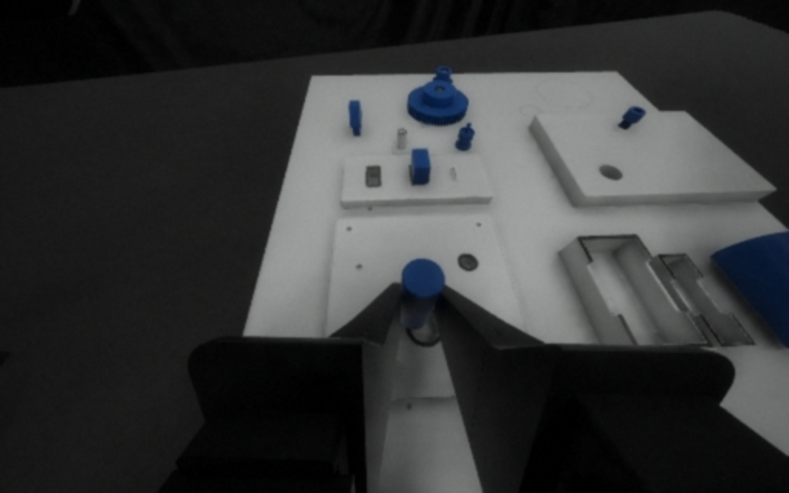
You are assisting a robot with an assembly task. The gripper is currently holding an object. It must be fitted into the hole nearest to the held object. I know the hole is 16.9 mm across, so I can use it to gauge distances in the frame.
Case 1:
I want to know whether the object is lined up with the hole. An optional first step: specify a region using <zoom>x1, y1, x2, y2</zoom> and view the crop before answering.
<zoom>300, 240, 460, 400</zoom>
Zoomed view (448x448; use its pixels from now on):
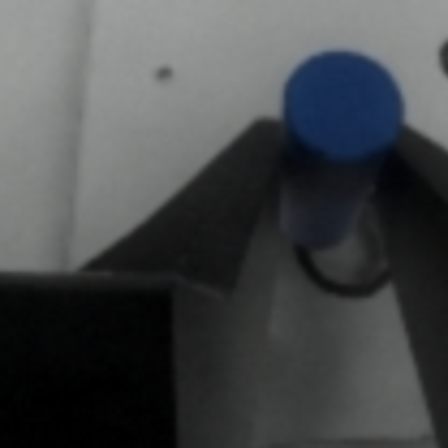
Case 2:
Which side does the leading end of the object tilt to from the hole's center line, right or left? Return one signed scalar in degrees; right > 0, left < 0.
0
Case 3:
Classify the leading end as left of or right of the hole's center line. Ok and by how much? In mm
Left, 6.4 mm
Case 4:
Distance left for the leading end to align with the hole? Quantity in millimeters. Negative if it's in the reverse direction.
-6.4
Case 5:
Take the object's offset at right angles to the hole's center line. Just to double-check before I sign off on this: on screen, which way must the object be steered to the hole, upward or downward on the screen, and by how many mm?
Downward, 5.1 mm
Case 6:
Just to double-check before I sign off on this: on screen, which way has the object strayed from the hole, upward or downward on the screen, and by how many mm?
Upward, 5.1 mm
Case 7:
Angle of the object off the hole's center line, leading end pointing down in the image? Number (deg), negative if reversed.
1
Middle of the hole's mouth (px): (348, 238)
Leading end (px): (316, 208)
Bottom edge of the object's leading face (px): (318, 250)
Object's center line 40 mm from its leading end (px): (335, 129)
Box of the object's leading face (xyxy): [275, 168, 357, 250]
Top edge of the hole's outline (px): (346, 195)
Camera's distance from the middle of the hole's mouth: 13.9 cm
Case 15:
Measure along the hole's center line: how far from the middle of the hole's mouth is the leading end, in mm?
Hard to tell from nearly end-on: probably 0 to 7 mm. A look from the side would help.
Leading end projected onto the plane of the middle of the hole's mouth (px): (315, 212)
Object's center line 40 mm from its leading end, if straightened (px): (337, 135)
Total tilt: 1°
